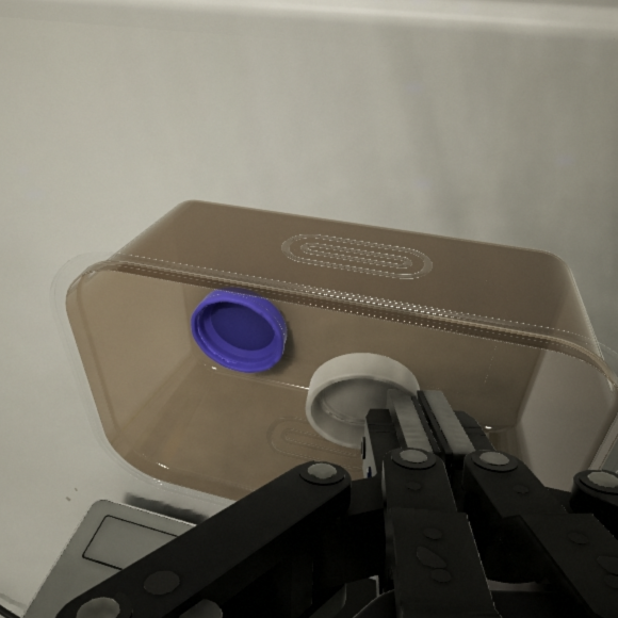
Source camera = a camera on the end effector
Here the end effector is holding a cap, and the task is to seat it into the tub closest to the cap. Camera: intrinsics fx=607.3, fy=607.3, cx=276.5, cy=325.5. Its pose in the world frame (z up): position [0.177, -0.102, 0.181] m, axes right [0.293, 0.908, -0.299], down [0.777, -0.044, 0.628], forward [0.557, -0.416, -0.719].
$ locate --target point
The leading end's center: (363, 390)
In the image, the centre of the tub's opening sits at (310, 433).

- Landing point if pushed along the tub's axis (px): (366, 382)
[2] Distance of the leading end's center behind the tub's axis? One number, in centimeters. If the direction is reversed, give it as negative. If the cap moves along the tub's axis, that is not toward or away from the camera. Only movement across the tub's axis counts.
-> -3.02
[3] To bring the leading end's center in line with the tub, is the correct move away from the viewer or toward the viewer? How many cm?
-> Away, 3.02 cm
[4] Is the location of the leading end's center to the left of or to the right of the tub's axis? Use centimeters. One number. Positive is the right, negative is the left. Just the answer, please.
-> 1.12
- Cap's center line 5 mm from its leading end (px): (363, 404)
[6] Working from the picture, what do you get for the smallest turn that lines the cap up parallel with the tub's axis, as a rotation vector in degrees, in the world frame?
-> [9, -4, 0]
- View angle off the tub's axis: 52 degrees
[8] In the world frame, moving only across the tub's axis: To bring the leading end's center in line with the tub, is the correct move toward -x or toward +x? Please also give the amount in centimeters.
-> +x, 2.23 cm
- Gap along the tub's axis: 0.33 cm
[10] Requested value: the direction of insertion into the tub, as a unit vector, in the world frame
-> [0.00, 0.00, -1.00]
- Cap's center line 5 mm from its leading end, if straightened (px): (360, 403)
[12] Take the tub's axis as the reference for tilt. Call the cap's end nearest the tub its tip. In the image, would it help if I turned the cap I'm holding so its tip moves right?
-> Yes
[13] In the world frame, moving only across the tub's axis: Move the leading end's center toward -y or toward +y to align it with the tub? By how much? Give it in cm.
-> -y, 2.32 cm
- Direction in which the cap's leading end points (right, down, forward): [0.14, -0.67, 0.73]
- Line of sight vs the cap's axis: 48 degrees
